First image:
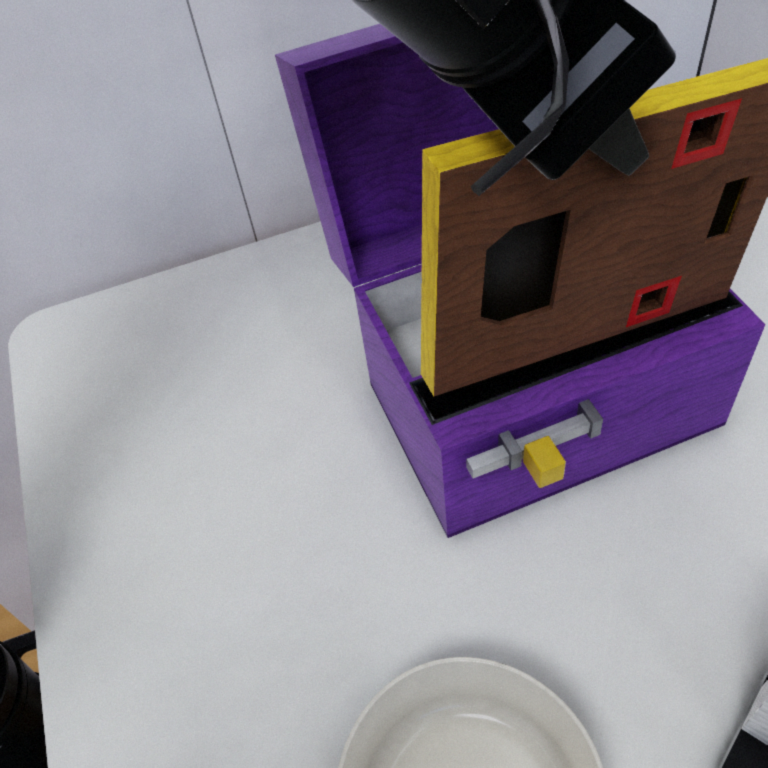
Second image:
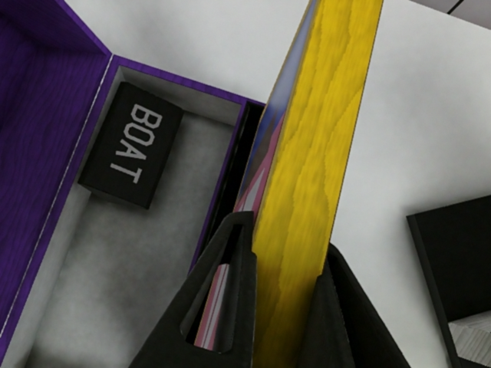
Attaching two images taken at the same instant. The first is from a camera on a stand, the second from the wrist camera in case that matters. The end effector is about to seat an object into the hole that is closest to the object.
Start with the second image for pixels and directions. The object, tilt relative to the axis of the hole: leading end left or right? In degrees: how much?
Left, 1°
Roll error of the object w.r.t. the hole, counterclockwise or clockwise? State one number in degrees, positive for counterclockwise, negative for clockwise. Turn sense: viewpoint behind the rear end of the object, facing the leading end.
1
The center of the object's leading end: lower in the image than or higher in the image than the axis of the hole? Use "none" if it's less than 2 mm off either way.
Lower
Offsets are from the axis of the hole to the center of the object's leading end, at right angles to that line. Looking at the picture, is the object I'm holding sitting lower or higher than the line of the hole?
lower
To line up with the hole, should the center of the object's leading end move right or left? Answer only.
Left
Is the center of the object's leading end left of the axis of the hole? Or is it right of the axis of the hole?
Right
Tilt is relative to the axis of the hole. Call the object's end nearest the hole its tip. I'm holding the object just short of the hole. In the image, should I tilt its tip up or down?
Up
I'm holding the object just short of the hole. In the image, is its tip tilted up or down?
Down
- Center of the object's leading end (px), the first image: (578, 334)
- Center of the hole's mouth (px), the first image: (577, 343)
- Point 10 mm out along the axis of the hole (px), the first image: (579, 330)
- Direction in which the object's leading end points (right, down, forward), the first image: [0.03, 0.64, 0.77]
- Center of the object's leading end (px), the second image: (231, 272)
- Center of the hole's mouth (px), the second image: (224, 263)
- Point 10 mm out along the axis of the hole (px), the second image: (225, 263)
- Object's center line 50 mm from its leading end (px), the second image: (245, 264)
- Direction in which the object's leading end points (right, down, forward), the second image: [-0.13, 0.25, 0.96]
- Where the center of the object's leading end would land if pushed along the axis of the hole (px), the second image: (230, 272)
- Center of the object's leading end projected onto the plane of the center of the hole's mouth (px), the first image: (576, 350)
